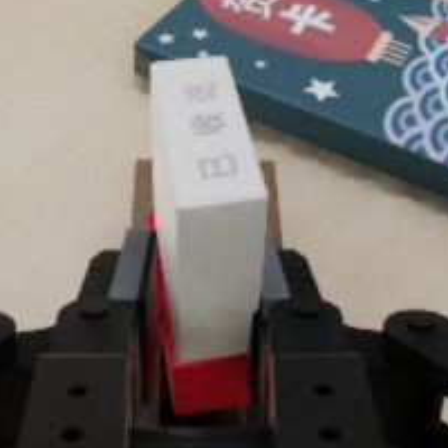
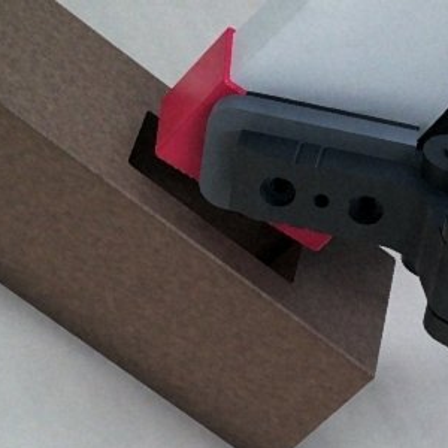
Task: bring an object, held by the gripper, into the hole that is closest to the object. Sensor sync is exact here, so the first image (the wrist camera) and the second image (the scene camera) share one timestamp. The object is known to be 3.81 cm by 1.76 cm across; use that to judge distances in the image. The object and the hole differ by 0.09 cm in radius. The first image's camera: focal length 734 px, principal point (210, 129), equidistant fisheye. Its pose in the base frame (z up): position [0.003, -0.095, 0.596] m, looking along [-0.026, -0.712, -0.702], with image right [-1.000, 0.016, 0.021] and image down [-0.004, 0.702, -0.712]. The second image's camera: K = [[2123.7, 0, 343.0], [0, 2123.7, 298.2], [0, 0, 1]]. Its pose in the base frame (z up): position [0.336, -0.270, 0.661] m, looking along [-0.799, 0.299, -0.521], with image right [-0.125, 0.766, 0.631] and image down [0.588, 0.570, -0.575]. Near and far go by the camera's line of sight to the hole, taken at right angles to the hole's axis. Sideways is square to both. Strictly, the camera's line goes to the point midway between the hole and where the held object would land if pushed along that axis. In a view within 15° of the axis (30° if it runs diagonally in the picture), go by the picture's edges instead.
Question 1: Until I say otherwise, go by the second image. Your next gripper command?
Roll the object 9° clockwise, as seen from its rear end. Then push it straight in.

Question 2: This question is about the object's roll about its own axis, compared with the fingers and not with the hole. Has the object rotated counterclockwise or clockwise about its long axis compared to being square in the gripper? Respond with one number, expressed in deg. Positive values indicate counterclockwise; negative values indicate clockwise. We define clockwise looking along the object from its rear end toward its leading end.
9

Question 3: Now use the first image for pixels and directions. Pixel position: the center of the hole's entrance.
(199, 348)

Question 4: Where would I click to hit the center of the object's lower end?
(201, 334)

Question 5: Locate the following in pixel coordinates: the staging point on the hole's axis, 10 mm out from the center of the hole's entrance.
(200, 326)

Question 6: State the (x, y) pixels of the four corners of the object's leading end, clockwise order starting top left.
(151, 271), (224, 261), (257, 403), (174, 416)

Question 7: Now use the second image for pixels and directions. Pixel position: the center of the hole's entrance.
(219, 196)

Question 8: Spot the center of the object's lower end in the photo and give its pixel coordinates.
(239, 176)

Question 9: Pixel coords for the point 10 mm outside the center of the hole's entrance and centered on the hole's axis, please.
(251, 165)

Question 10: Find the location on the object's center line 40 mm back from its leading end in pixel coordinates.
(370, 41)

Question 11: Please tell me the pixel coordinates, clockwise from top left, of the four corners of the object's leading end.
(160, 98), (318, 195), (317, 253), (154, 155)

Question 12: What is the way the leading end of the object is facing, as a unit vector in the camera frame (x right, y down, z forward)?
[-0.62, 0.58, 0.53]

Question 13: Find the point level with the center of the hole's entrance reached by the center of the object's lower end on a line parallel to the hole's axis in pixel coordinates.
(219, 195)

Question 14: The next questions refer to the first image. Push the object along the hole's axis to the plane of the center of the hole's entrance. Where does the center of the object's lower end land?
(200, 347)

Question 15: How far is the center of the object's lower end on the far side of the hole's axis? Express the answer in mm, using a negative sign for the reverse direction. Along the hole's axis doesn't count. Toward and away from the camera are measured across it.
0
